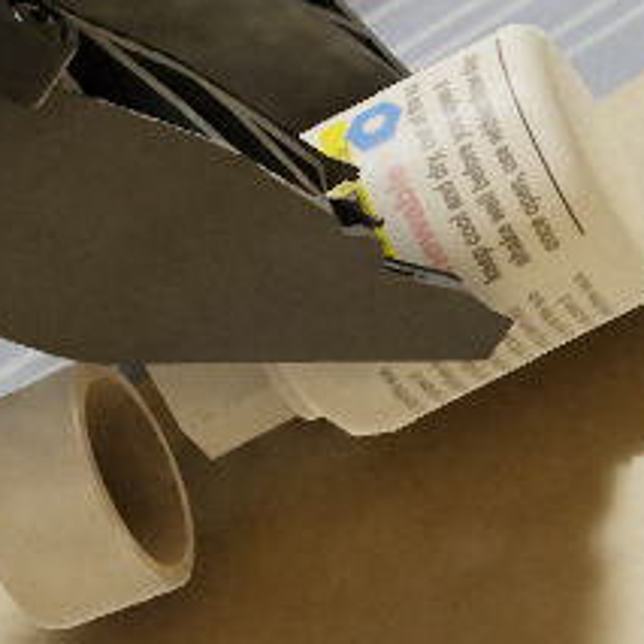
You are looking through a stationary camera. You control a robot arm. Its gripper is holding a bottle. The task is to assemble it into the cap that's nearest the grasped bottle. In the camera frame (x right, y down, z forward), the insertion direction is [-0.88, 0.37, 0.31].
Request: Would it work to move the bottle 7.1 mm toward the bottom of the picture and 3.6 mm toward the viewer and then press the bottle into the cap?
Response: No. Swing the bottle's tail end 5° toward the bottom of the picture and 6° toward the viewer, pivoting on its leading end. Then make that move, and guide it straight in.
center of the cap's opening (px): [136, 470]
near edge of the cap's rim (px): [103, 485]
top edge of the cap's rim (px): [96, 374]
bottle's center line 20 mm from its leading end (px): [358, 276]
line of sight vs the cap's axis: 70°
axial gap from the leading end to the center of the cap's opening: 5.7 mm
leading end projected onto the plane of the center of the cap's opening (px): [118, 396]
